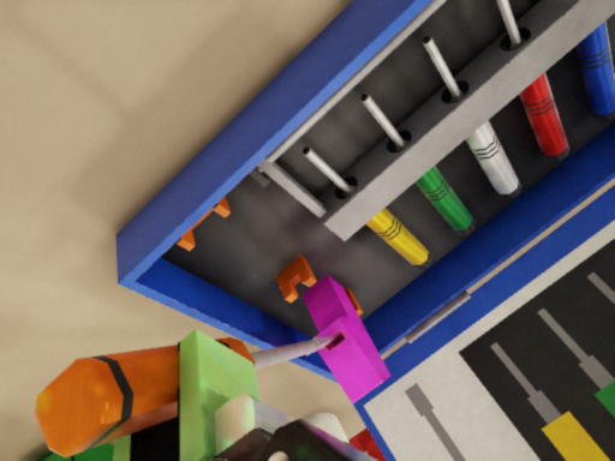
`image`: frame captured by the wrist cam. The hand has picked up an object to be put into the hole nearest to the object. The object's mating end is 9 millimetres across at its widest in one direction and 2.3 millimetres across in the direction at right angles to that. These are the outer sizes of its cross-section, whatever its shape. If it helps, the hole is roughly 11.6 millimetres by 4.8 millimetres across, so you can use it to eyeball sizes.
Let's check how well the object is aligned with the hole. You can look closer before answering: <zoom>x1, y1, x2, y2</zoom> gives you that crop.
<zoom>260, 280, 390, 410</zoom>
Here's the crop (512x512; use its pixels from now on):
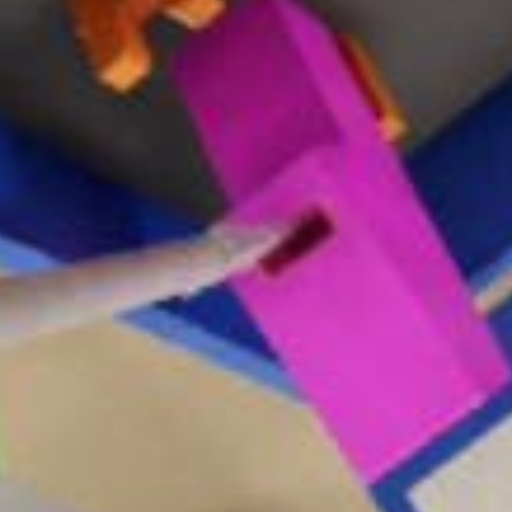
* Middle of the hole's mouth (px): [292, 239]
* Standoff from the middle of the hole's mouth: 2.4 mm
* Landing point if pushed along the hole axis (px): [273, 242]
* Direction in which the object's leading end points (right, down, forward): [0.36, 0.14, 0.92]
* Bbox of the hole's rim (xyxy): [250, 199, 335, 279]
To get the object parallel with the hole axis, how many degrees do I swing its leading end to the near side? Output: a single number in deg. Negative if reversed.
1
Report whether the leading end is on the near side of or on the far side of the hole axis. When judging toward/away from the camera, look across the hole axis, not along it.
Far side
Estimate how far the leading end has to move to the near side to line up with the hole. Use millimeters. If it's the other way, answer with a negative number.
2.8
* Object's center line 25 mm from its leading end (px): [202, 260]
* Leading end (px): [267, 243]
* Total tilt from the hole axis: 1 degree
